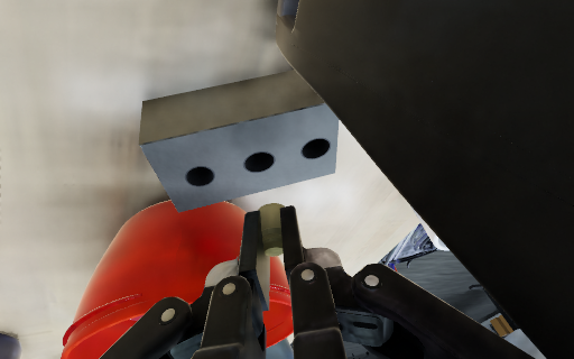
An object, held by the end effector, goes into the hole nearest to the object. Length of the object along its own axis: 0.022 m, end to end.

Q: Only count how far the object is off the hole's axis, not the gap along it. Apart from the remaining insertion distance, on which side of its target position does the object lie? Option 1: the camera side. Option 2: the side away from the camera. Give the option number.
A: 2
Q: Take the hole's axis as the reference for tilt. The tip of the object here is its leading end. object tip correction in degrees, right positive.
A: -10
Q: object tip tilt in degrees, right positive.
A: 10
